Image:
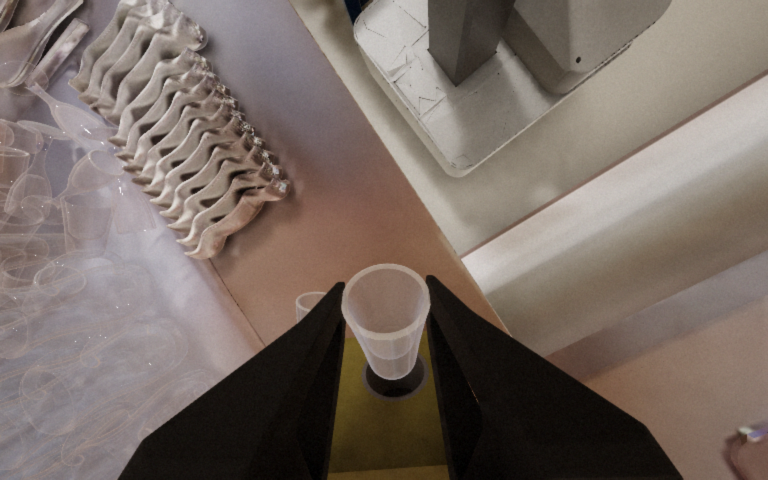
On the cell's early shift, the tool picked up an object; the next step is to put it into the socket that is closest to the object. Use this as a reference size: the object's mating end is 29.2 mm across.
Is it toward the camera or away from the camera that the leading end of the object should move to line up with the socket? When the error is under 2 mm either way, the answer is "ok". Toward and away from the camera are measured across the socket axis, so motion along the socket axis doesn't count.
ok
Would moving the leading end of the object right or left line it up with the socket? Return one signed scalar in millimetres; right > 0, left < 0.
0
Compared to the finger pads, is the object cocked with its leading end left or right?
Right
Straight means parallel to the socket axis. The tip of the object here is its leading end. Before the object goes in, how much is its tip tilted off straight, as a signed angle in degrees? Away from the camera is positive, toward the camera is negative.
+21°
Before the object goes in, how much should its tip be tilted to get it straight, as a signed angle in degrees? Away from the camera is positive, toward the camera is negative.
-21°
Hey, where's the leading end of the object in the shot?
[392, 354]
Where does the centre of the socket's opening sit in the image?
[394, 370]
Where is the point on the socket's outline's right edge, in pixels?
[423, 366]
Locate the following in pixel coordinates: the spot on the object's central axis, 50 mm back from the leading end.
[385, 297]
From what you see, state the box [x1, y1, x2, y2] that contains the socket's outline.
[365, 348, 424, 396]
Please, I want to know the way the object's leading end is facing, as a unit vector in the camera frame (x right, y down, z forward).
[0.07, 0.72, 0.69]
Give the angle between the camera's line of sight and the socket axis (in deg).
43 degrees
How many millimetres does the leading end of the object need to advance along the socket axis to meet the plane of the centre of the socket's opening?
10 mm
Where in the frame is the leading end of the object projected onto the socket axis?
[393, 355]
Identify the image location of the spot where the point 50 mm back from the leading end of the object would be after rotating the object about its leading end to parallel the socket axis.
[381, 267]
